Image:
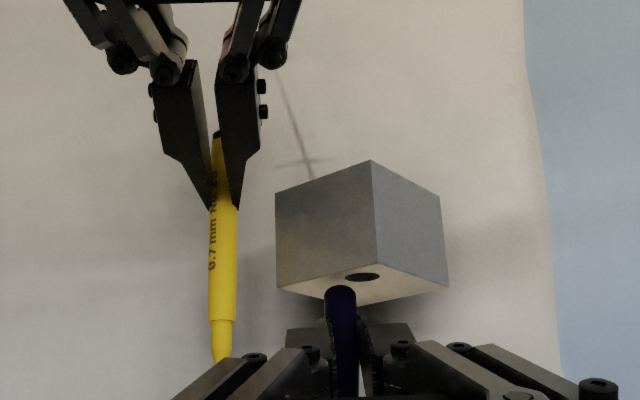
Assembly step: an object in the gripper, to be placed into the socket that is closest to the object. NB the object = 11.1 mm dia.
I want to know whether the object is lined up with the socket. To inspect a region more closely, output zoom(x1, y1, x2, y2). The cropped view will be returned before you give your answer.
zoom(240, 210, 430, 400)
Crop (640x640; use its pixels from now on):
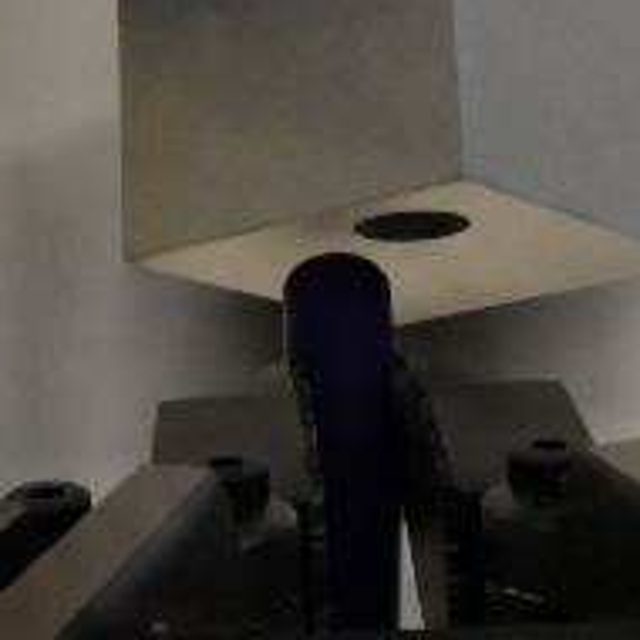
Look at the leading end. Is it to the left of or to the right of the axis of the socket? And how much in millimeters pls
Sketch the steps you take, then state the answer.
Leading end at (335, 283), socket at (412, 226)
Gap along the axis ≈ 4.9 mm
Pushed straight in, it lands at (333, 237)
Its miss has a component of 79.4 px left
Scale that way ≈ 9.72 px/mm
Offset = 79.4 / 9.72 = 8.2 mm
Answer: 8.2 mm left
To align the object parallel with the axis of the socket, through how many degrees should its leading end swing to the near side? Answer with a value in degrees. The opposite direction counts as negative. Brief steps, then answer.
If it were straight, the object would be seen about 77° from end-on
It's seen about 52° from end-on
Its back end leans 77 - 52 = 25° to the near side, so its leading end points to the far side
Answer: 25
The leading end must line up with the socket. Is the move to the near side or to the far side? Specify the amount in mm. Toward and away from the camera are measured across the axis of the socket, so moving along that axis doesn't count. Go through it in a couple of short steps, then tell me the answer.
Leading end at (335, 283), socket at (412, 226)
Gap along the axis ≈ 4.9 mm
Pushed straight in, it lands at (333, 237)
Its miss has a component of 6.2 px to the far side
Scale that way ≈ 2.47 px/mm
Offset = 6.2 / 2.47 = 2.5 mm
Answer: 2.5 mm to the near side
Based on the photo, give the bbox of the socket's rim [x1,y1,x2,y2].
[353, 210, 471, 241]
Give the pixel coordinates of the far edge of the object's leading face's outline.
(338, 315)
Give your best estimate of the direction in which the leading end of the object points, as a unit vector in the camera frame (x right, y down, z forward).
[-0.03, -0.70, 0.71]
